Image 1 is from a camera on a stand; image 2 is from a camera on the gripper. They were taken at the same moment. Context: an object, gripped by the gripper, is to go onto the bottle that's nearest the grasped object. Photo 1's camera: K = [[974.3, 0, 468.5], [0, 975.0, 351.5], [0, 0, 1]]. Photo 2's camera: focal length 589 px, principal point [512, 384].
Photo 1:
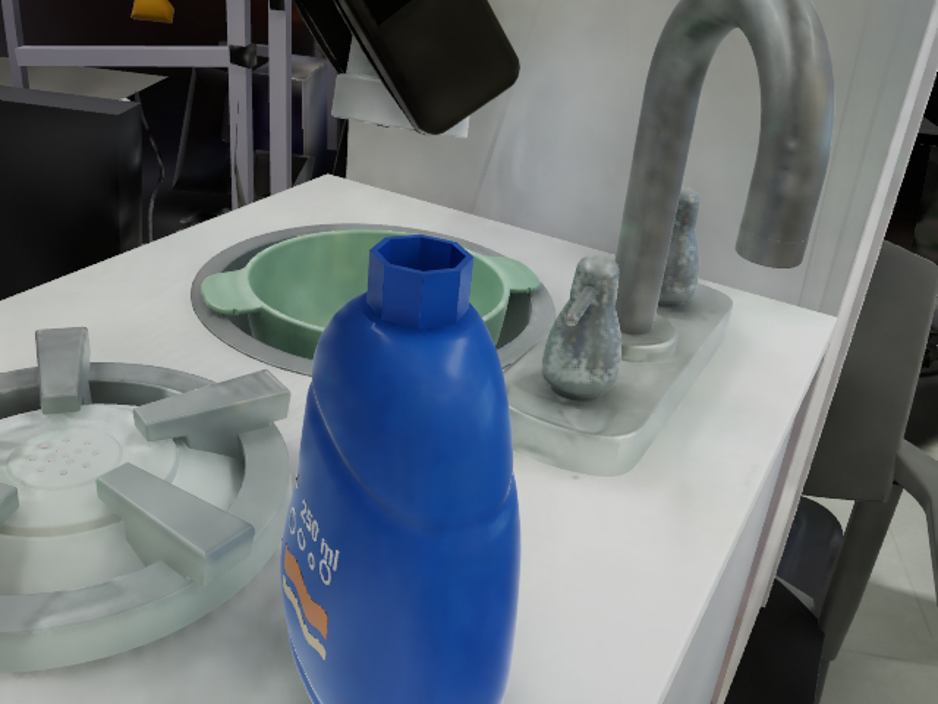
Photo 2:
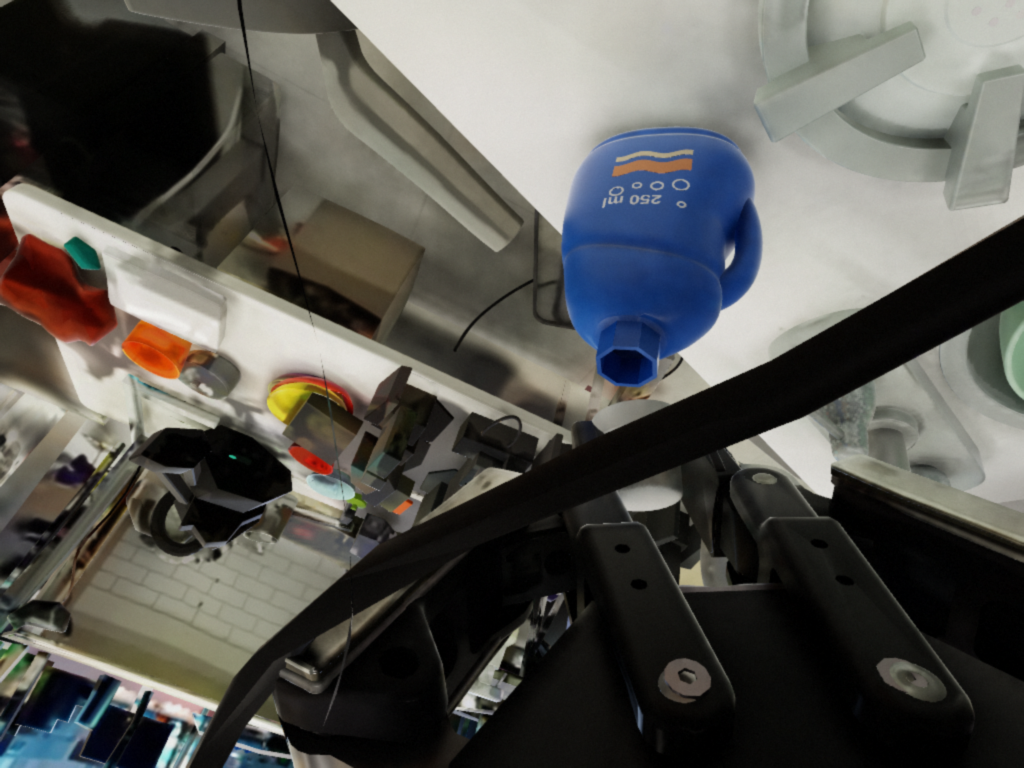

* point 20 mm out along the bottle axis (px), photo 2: [618, 418]
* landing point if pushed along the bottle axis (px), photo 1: [392, 244]
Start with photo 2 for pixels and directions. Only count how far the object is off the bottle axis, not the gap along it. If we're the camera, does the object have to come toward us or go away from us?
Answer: away from us
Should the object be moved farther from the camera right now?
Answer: Yes
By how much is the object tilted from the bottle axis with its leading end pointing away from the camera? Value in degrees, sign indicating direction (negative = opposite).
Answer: -8.5
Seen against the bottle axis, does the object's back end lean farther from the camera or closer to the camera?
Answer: farther
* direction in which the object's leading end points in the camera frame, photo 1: [-0.15, 0.97, 0.21]
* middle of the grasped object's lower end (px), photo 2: [636, 419]
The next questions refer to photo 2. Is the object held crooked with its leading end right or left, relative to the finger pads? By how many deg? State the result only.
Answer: right, 0.7 degrees
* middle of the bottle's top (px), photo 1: [421, 253]
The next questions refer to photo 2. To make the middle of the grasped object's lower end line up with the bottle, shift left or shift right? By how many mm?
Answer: left, 5.0 mm
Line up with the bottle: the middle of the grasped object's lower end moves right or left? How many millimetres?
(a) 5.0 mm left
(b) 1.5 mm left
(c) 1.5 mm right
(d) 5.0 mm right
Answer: a
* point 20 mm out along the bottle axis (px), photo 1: [429, 151]
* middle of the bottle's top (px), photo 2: [626, 367]
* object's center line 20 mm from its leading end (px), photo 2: [644, 487]
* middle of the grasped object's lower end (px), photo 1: [399, 128]
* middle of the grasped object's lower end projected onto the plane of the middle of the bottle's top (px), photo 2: [644, 359]
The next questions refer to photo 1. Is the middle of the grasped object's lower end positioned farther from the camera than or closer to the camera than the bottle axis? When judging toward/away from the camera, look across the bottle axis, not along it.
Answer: farther
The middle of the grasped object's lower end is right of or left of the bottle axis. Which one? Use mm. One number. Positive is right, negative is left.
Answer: -5.9
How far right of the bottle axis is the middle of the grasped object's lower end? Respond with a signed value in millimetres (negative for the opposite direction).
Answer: -5.9
